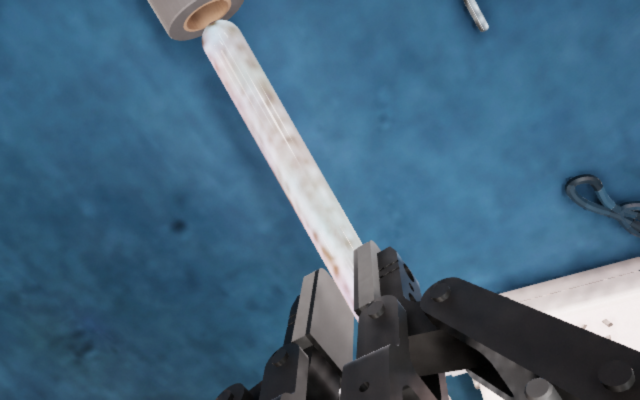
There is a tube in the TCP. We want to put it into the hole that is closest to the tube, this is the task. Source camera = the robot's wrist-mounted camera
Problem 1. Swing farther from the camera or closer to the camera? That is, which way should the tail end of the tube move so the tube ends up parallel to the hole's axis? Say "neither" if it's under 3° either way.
Farther
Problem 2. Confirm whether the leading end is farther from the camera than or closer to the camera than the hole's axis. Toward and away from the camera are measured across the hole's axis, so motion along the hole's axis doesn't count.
Farther
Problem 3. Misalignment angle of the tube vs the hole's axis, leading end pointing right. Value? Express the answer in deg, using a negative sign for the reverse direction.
1.5
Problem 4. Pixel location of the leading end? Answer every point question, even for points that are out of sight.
(212, 24)
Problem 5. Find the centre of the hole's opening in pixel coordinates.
(207, 15)
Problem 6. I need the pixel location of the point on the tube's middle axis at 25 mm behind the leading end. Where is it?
(245, 81)
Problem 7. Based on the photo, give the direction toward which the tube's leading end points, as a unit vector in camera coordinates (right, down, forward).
[-0.49, -0.87, 0.06]
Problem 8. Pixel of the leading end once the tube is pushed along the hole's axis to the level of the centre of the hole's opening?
(209, 17)
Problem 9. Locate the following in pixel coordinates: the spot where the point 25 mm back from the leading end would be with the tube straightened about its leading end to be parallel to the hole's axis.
(248, 82)
